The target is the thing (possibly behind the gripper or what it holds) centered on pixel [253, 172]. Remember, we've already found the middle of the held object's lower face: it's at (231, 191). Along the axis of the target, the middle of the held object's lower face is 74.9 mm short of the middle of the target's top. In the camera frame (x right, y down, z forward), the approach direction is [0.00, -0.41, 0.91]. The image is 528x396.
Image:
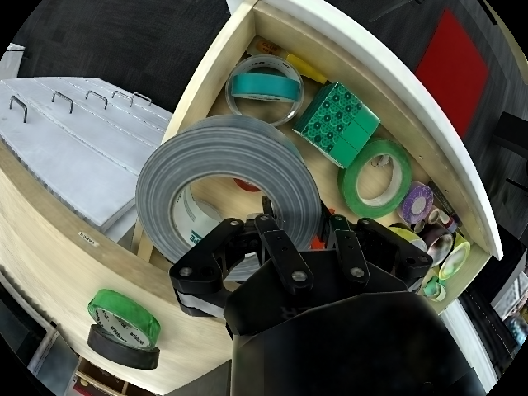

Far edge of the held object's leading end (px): (219, 244)
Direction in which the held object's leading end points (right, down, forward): [-0.03, -0.52, 0.85]
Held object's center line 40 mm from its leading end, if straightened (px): (223, 211)
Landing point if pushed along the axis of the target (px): (239, 168)
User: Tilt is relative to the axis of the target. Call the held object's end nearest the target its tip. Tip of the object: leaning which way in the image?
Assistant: Left
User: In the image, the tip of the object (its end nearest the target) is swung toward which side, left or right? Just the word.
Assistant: left
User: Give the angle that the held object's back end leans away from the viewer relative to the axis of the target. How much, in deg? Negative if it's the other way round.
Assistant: 7
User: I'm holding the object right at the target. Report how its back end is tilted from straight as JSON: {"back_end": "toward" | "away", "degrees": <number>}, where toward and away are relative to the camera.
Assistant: {"back_end": "away", "degrees": 7}
